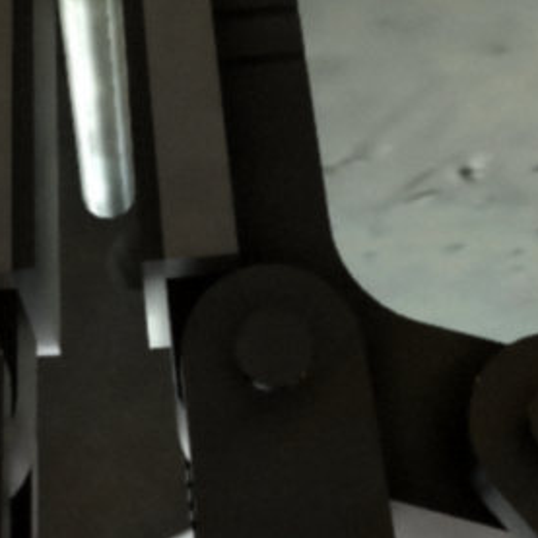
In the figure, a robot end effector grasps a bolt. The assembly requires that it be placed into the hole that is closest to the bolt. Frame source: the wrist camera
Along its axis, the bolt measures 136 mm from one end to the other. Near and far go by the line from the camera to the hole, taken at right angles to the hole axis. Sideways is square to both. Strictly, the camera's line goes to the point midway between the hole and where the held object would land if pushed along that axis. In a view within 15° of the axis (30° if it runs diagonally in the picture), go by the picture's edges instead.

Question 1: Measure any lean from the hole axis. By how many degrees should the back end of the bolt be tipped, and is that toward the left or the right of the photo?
9°, toward the left.
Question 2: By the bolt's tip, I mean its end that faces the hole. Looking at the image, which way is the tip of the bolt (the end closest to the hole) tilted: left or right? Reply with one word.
left
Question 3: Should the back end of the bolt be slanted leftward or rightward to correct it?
It should be slanted leftward.
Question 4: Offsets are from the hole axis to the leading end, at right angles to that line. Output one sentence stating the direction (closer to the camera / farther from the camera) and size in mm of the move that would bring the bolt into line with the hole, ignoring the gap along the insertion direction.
Move it 2 mm farther from the camera.
